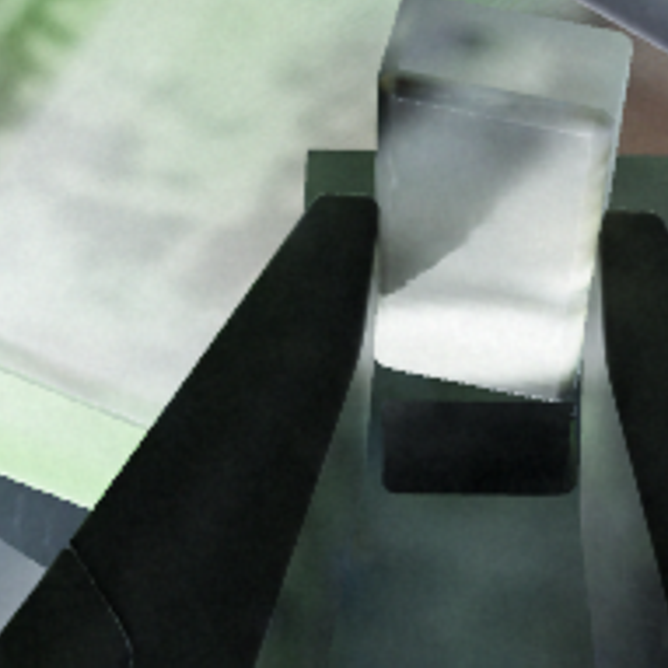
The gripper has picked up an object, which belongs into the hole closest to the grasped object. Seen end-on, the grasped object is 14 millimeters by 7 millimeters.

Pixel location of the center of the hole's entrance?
(478, 447)
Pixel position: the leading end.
(480, 347)
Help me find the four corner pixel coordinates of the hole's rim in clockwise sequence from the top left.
(382, 399), (574, 402), (577, 496), (380, 494)
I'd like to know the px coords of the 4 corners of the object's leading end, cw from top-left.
(393, 284), (590, 325), (571, 412), (369, 369)
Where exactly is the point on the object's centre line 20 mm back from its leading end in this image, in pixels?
(494, 183)
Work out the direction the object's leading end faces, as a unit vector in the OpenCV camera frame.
[-0.06, 0.63, 0.77]
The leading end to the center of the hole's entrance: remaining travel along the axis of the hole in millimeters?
25.3 mm
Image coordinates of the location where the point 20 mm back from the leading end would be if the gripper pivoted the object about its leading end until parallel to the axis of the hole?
(492, 180)
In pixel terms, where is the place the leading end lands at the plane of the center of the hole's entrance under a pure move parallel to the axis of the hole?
(469, 518)
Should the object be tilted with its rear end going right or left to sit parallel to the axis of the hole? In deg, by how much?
0.4 degrees left
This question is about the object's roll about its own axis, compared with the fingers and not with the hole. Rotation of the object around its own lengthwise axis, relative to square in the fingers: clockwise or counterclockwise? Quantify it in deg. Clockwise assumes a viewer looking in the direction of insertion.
9.7 degrees clockwise
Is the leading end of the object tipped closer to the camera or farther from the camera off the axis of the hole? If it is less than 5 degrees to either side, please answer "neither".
neither
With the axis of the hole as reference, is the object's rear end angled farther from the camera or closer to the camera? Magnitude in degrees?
0.7 degrees closer
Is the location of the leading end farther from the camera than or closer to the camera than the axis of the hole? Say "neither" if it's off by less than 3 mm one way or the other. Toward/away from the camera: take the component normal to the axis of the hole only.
closer
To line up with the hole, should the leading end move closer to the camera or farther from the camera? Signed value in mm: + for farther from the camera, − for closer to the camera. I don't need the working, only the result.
6.1
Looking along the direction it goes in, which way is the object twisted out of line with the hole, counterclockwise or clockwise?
It's twisted 12.1° clockwise out of line.
